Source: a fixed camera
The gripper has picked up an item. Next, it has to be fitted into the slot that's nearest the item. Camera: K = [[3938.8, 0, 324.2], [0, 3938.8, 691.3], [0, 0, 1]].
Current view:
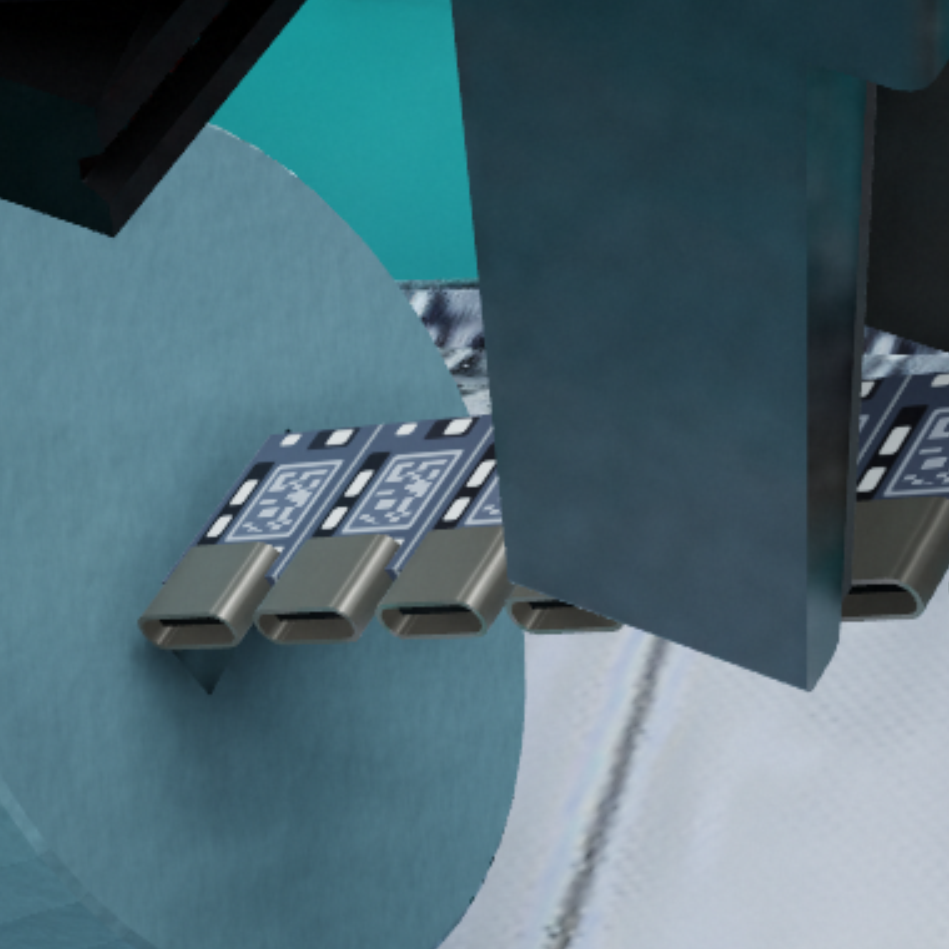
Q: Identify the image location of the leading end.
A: (203, 535)
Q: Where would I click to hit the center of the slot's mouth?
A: (240, 546)
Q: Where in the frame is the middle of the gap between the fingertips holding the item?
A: (785, 433)
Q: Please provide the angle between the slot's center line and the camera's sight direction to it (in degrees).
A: 51
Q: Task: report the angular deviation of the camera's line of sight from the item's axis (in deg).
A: 45
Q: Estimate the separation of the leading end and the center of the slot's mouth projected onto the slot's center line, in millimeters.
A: 1.9
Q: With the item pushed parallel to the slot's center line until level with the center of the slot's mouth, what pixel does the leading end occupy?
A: (182, 542)
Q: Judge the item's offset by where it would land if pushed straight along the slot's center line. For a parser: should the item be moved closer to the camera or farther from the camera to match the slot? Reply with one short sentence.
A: It should be moved farther from the camera.
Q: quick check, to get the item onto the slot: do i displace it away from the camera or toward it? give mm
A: away from the camera, 5.8 mm
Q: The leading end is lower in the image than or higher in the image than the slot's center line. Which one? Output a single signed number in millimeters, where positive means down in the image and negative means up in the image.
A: -1.6
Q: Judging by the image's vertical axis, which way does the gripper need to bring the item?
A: Down
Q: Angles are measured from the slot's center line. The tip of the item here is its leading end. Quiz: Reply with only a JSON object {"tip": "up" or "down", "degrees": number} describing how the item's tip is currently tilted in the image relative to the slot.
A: {"tip": "up", "degrees": 10}
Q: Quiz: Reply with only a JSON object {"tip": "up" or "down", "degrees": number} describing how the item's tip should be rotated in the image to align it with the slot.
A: {"tip": "down", "degrees": 10}
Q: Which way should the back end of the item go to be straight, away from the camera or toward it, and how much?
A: Away from the camera, 7 degrees.
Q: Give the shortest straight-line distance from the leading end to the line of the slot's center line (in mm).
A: 6.0
